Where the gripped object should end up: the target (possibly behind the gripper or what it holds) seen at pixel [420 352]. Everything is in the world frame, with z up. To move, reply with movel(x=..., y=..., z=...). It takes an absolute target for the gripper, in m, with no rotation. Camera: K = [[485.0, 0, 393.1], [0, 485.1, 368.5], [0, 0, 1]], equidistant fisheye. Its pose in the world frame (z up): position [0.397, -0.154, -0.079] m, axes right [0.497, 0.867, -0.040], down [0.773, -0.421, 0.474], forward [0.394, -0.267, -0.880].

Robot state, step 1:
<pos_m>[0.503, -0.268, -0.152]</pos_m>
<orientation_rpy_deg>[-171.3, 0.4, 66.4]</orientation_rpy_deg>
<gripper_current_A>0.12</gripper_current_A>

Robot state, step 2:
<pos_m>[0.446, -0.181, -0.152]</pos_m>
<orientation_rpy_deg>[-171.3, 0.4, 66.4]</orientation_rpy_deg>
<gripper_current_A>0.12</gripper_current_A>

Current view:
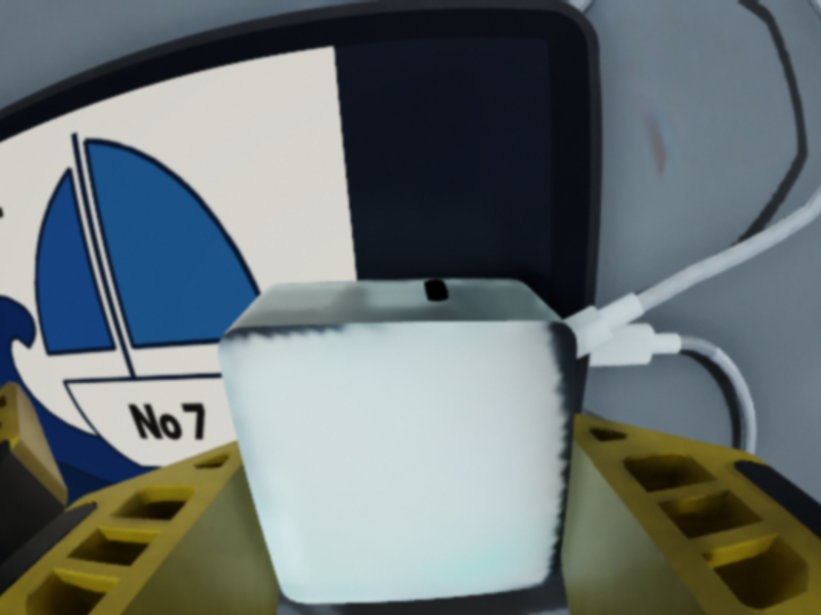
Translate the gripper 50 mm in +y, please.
movel(x=0.446, y=-0.131, z=-0.152)
